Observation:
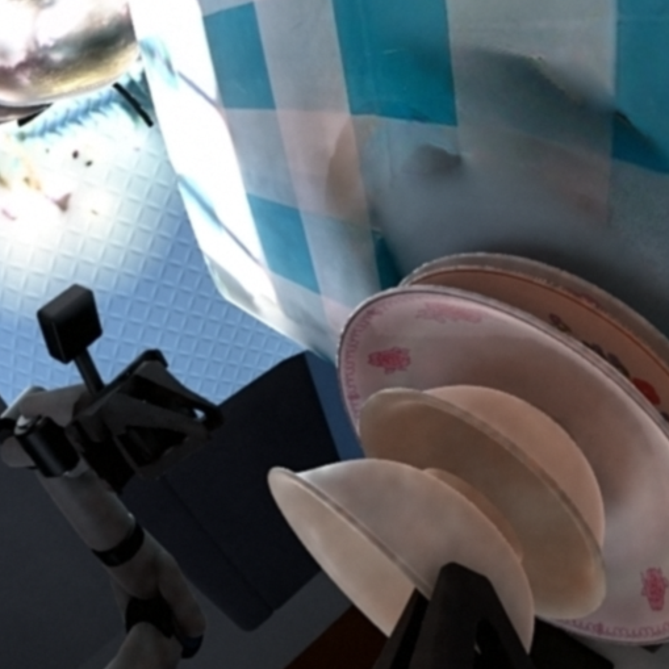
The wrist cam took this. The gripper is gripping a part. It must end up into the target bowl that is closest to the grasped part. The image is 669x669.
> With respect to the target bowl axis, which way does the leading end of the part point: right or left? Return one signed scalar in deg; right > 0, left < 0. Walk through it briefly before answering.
Leading end at (468, 519)
30 mm back along its center line: (410, 578)
If it were straight, that would be at (412, 579)
The difference has a component of 1.8 px left
At about 2.95 px/mm, that's 1.8 / 2.95 = 0.6 mm
Its rear end leans asin(0.6 / 30) = 1° that way, so its leading end points right
Answer: 1
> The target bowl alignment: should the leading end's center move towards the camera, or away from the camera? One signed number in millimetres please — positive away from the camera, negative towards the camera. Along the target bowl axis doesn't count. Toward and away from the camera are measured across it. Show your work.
Leading end at (468, 519), target bowl at (469, 517)
Gap along the axis ≈ 2.9 mm
Pushed straight in, it lands at (473, 514)
Its miss has a component of 4.8 px towards the camera
Scale that way ≈ 1.08 px/mm
Offset = 4.8 / 1.08 = 4.4 mm
Answer: 4.4
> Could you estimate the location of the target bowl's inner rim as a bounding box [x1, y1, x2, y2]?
[366, 399, 596, 611]
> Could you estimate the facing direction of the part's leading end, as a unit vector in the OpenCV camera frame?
[0.68, -0.55, 0.49]
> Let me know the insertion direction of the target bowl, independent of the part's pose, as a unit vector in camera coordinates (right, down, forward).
[0.66, -0.56, 0.50]
